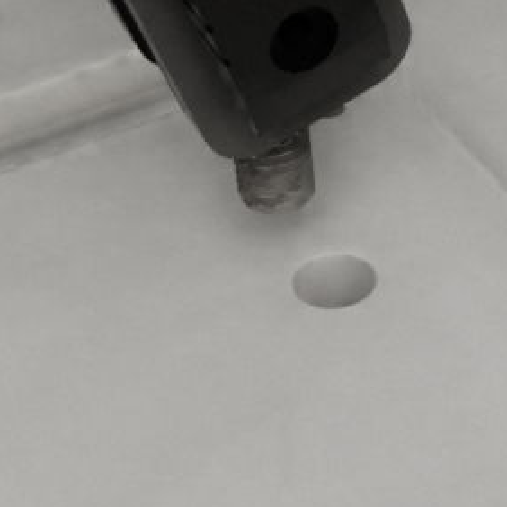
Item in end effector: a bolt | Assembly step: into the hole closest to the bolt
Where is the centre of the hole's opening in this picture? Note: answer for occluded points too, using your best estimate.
(333, 279)
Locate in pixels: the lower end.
(276, 190)
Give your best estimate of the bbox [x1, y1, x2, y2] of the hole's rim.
[292, 253, 375, 307]
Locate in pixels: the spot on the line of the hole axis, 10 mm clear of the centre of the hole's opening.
(326, 208)
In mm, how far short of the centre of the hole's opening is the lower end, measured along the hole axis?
10.5 mm
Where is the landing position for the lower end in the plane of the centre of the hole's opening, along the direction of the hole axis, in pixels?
(286, 264)
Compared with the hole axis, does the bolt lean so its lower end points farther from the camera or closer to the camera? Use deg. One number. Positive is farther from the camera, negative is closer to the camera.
0
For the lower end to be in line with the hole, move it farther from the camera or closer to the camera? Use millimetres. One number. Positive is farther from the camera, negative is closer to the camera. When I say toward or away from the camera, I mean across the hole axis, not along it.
-3.5
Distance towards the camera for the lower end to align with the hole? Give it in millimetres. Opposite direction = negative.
3.5
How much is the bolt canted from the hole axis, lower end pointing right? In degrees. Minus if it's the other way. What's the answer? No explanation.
0
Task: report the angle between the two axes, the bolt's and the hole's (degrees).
0
